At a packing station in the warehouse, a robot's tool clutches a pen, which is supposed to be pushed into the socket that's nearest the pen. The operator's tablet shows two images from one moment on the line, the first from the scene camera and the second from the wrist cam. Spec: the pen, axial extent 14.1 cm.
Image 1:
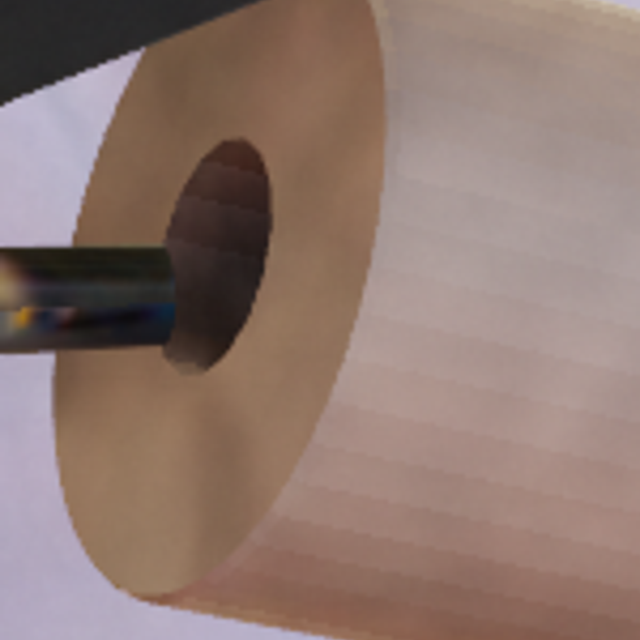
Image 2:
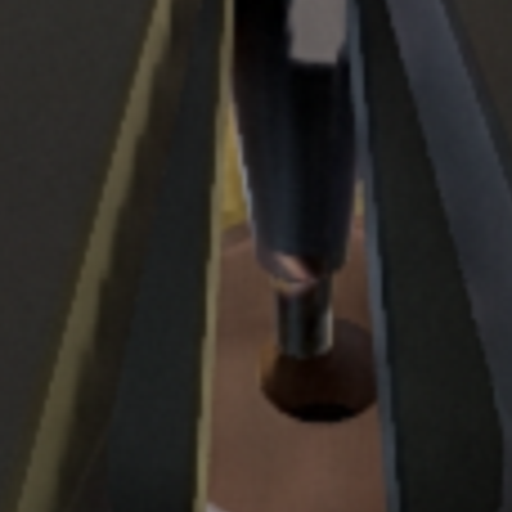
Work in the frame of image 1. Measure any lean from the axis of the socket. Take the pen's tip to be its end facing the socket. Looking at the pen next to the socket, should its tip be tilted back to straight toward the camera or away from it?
Its tip should be tilted back away from the camera.

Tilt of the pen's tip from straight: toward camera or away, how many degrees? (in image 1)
Toward, 9°

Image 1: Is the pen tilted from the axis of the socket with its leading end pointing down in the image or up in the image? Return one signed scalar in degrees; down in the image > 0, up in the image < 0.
-13

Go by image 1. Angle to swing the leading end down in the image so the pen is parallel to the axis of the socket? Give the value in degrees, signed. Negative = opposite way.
13

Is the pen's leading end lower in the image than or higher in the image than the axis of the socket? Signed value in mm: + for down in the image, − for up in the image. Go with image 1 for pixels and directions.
2.7

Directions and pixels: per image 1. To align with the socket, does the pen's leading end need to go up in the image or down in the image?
up

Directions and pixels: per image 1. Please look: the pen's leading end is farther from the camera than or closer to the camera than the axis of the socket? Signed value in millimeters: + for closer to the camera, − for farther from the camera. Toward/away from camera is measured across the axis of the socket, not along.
0.5
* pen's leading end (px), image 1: x=162, y=295
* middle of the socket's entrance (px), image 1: x=213, y=256
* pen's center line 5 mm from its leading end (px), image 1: x=71, y=297
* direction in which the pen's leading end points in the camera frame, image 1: [0.89, 0.02, 0.45]
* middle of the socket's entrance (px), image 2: x=322, y=368
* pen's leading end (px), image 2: x=303, y=340
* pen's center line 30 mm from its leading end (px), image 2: x=299, y=88
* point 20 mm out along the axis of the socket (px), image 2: x=321, y=260
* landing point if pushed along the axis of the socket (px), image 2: x=304, y=352
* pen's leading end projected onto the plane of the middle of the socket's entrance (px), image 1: x=204, y=305
